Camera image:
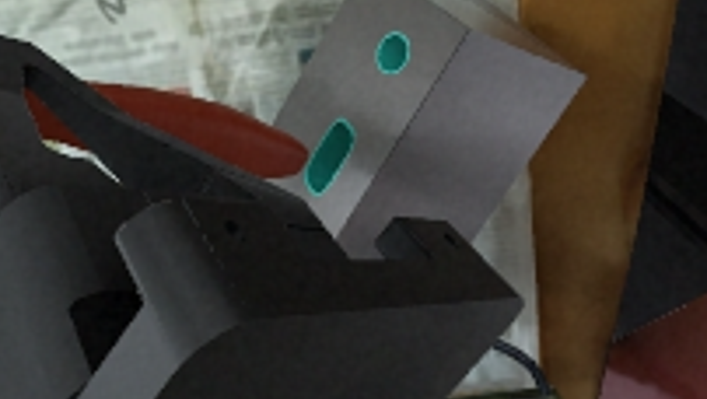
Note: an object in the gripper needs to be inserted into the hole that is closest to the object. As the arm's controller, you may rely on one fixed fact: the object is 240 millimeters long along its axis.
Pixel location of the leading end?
(304,161)

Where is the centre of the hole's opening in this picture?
(329,157)

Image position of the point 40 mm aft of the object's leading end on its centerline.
(207,140)

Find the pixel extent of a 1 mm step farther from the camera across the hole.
2.2

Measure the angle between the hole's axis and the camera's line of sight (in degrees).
48.7°

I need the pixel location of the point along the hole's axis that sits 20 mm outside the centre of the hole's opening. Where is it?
(279,144)

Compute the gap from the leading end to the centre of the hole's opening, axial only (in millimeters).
7.9 mm

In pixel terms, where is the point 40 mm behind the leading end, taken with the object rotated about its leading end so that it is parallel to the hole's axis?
(198,133)

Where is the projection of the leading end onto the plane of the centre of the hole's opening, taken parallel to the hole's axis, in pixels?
(323,165)

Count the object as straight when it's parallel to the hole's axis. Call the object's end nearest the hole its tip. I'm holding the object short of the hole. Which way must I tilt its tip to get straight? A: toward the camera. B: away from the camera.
A

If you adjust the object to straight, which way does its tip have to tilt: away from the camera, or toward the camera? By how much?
Toward the camera, 7.1 degrees

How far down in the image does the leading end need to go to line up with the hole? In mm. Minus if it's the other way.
-3.1

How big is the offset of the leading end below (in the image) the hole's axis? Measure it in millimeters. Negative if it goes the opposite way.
3.1
